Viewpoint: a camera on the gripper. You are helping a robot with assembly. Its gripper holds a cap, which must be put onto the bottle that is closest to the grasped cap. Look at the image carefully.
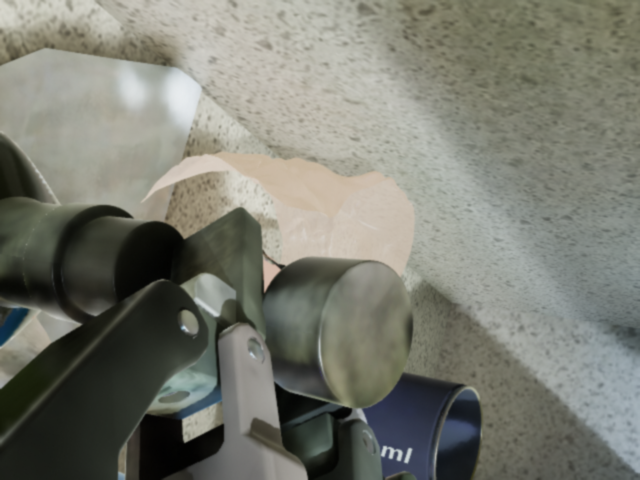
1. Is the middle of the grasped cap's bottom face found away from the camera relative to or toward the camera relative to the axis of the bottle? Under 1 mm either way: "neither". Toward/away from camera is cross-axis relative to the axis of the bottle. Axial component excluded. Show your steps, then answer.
Leading end at [304, 323], bottle at [155, 273]
Gap along the axis ≈ 34.4 mm
Pushed straight on, it lands at [191, 303]
Its miss has a component of 41.0 px away from the camera
Scale that way ≈ 2.97 px/mm
Offset = 41.0 / 2.97 = 13.8 mm
So: Away
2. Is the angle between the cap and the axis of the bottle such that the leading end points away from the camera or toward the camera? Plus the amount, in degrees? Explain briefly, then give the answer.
If it were straight, the cap would be seen about 56° from end-on
It's seen about 46° from end-on
Its rear end leans 56 - 46 = 10° toward the camera, so its leading end points away from the camera
So: Away, 10°
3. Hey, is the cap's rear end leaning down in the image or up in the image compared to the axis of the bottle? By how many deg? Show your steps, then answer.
Leading end at [304, 323]
10 mm back along its center line: [337, 329]
If it were straight, that would be at [342, 330]
The difference has a component of 0.8 px up in the image
At about 4.73 px/mm, that's 0.8 / 4.73 = 0.2 mm
Its rear end leans asin(0.2 / 10) = 1° that way, so its leading end points down in the image
So: Up, 1°
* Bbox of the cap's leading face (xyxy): [253, 256, 348, 391]
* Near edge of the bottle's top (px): [114, 266]
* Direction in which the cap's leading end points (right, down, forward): [-0.72, -0.03, 0.69]
